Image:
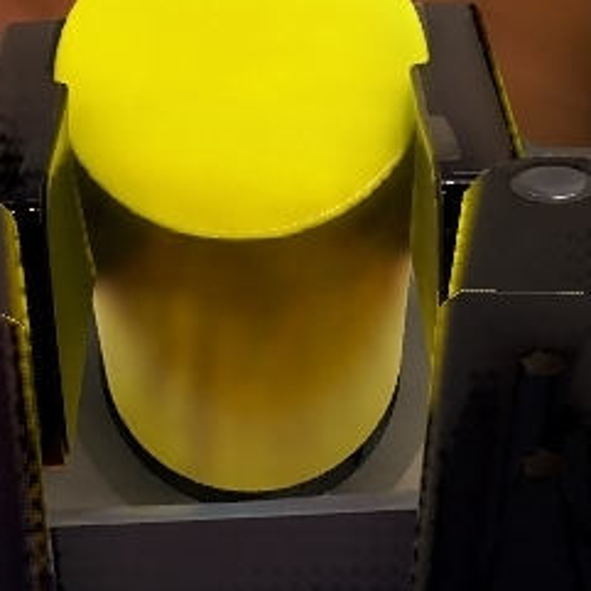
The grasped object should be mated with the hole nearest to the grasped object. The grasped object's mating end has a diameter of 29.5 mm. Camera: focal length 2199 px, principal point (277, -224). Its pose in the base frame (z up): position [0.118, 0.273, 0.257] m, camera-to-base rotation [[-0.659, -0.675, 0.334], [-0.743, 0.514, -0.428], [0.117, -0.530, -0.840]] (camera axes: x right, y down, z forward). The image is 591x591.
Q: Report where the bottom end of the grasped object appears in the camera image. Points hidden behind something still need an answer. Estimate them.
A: (252, 345)
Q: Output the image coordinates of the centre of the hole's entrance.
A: (250, 356)
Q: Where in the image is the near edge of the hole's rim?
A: (200, 502)
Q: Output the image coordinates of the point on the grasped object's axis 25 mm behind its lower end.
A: (248, 241)
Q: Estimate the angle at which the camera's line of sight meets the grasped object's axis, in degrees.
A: 22
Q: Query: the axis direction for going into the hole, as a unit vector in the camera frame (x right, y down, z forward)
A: [-0.12, 0.53, 0.84]
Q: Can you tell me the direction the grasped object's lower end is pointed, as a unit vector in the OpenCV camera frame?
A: [0.01, 0.59, 0.81]
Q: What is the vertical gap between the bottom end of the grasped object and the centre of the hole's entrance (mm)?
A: 3.6
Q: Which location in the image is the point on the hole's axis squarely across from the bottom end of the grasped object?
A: (254, 345)
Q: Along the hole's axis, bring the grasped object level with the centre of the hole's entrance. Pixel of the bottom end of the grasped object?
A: (249, 356)
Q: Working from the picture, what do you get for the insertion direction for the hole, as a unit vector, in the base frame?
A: [0.00, 0.00, -1.00]
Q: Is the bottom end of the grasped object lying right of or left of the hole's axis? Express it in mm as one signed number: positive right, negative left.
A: -0.2
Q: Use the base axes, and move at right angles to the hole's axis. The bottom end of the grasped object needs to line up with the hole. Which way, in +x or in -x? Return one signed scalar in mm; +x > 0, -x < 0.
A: -0.1
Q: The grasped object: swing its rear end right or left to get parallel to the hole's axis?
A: Right
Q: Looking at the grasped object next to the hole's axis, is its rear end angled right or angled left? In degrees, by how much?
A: 8° left
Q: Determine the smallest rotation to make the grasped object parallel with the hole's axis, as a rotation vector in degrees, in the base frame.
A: [3, -8, 0]
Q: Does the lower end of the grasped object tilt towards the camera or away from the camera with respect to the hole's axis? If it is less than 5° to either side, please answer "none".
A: none
